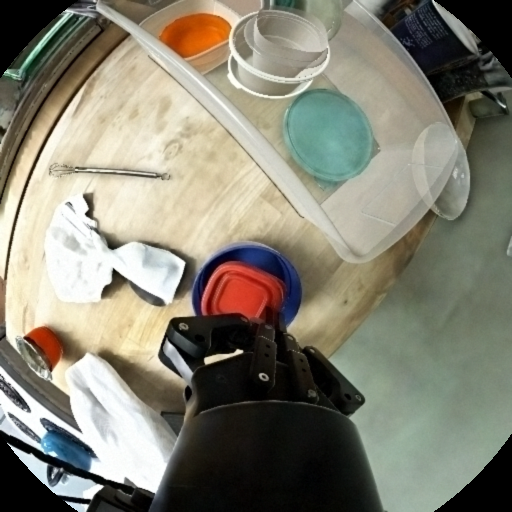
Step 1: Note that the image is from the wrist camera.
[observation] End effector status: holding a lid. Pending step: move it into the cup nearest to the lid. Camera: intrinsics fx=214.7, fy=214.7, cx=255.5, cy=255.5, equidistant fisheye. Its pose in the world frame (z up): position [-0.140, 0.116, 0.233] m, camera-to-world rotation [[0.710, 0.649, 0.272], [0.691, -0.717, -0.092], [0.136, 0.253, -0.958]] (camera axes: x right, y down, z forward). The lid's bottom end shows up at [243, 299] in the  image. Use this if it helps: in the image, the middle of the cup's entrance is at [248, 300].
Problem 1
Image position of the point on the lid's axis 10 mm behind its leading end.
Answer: [242, 304]

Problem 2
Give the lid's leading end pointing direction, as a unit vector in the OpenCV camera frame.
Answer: [0.06, -0.18, 0.98]

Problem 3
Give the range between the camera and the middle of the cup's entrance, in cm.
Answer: 20.5 cm

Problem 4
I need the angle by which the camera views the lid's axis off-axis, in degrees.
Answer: 23°

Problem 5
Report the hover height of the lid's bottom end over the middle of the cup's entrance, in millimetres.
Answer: 7.6 mm

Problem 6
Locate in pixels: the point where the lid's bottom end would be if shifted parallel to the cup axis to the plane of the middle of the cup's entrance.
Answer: [243, 296]

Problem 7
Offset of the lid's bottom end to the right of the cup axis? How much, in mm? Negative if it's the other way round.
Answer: -3.8

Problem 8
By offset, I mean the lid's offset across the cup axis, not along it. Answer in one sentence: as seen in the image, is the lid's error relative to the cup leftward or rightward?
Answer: Its error is leftward.

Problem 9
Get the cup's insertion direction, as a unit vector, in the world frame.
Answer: [0.00, 0.00, -1.00]

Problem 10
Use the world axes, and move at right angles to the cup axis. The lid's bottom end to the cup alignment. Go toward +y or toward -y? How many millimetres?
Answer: -y, 0.5 mm

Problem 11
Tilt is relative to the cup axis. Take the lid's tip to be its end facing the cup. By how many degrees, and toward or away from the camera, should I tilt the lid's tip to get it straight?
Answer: 6 degrees, toward the camera.

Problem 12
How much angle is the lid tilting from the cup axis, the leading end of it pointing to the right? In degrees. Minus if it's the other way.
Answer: 10

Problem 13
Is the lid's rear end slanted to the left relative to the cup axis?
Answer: yes

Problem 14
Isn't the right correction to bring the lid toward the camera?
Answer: No

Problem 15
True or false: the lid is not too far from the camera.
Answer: True

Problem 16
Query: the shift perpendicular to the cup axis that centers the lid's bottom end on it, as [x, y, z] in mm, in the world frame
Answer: [7.0, -0.5, 0.0]
